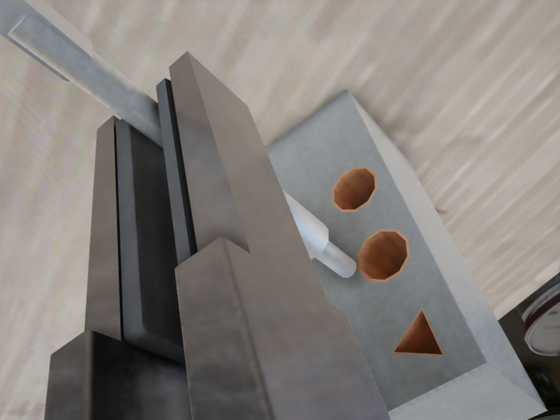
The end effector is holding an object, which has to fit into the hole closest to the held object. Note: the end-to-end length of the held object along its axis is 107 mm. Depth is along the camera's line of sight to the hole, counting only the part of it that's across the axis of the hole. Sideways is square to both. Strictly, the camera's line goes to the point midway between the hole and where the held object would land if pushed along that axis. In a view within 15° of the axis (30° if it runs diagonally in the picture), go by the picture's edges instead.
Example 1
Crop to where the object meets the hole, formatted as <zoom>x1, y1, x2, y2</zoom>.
<zoom>270, 190, 430, 350</zoom>
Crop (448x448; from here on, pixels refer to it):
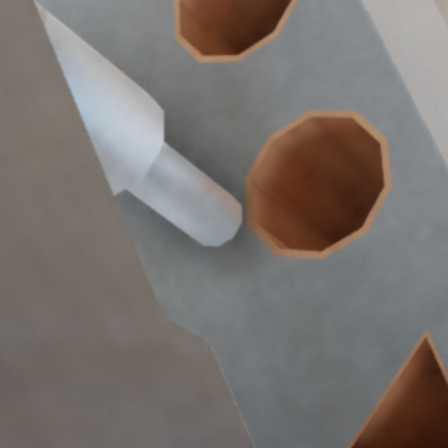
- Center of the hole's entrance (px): (315, 182)
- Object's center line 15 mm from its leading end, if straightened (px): (116, 144)
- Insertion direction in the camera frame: [0.59, 0.45, 0.66]
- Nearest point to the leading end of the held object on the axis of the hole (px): (276, 149)
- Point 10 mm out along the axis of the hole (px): (257, 133)
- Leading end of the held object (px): (217, 220)

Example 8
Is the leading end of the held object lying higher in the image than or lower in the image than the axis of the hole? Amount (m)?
Lower, 0.0076 m

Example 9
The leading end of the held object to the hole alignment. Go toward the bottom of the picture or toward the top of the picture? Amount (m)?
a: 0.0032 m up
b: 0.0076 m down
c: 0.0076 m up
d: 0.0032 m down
c
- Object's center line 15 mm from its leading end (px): (116, 142)

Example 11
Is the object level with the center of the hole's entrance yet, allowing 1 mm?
No

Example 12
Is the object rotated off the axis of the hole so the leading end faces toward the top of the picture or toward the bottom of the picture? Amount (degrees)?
Down, 0.4°

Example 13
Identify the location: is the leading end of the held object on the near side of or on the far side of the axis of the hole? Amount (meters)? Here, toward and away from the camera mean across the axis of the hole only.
Far side, 0.0002 m
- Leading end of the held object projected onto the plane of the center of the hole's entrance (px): (258, 250)
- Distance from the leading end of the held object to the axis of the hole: 0.0076 m
